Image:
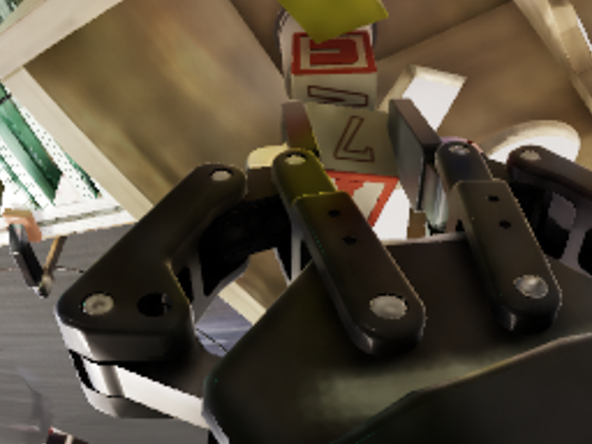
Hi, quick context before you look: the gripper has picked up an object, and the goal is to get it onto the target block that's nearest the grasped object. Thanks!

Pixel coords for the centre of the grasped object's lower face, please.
(336, 135)

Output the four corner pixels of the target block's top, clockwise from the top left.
(290, 74), (378, 71), (374, 139), (294, 142)

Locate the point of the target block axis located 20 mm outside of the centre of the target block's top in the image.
(337, 145)

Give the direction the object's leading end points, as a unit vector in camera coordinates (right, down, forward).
[0.02, -0.66, 0.75]

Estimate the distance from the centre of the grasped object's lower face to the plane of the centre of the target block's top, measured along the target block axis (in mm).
3.0 mm

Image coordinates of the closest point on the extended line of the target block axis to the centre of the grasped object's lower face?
(335, 113)

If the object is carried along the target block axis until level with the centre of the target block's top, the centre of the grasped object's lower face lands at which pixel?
(336, 129)

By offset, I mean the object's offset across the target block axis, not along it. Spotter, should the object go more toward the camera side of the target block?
Yes

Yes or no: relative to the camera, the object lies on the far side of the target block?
Yes

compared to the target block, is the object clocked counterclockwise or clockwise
clockwise

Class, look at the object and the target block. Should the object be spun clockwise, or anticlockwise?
anticlockwise

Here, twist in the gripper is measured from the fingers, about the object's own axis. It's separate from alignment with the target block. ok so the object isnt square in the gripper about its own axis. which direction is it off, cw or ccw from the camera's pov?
cw

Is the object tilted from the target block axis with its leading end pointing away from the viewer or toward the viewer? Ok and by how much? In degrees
toward, 6.8 degrees

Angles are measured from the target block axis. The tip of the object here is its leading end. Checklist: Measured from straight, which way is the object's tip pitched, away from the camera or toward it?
The tip is pitched 6.8° toward the camera.
